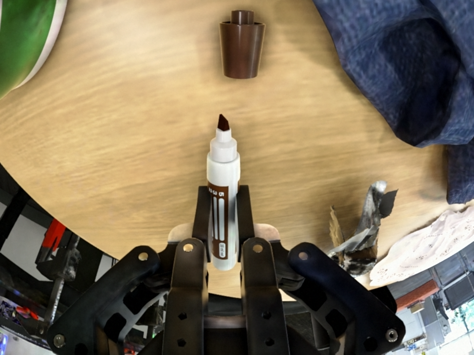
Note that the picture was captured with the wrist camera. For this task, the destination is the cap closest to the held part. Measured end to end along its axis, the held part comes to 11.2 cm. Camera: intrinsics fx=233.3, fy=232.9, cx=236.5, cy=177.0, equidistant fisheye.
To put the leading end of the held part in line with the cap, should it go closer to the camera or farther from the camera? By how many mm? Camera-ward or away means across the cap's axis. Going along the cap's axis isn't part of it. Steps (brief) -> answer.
Leading end at (223, 115), cap at (240, 73)
Gap along the axis ≈ 16.5 mm
Pushed straight in, it lands at (222, 79)
Its miss has a component of 6.2 px closer to the camera
Scale that way ≈ 0.7 px/mm
Offset = 6.2 / 0.7 = 8.9 mm
Answer: Farther, 8.9 mm

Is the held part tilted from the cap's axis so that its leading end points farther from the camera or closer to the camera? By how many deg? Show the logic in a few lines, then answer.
Leading end at (223, 115)
50 mm back along its center line: (222, 199)
If it were straight, that would be at (223, 193)
The difference has a component of 6.3 px closer to the camera
At about 1.29 px/mm, that's 6.3 / 1.29 = 4.9 mm
Its rear end leans asin(4.9 / 50) = 6° that way, so its leading end points farther from the camera
Answer: Farther, 6°

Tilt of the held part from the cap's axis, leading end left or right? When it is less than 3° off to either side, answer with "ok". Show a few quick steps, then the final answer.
Leading end at (223, 115)
50 mm back along its center line: (222, 199)
If it were straight, that would be at (223, 193)
The difference has a component of 0.8 px left
At about 1.76 px/mm, that's 0.8 / 1.76 = 0.5 mm
Its rear end leans asin(0.5 / 50) = 1° that way, so its leading end points right
Answer: ok
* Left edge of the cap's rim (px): (224, 73)
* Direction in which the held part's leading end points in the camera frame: [0.04, -0.80, -0.60]
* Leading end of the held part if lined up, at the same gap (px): (239, 106)
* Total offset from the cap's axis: 11.5 mm
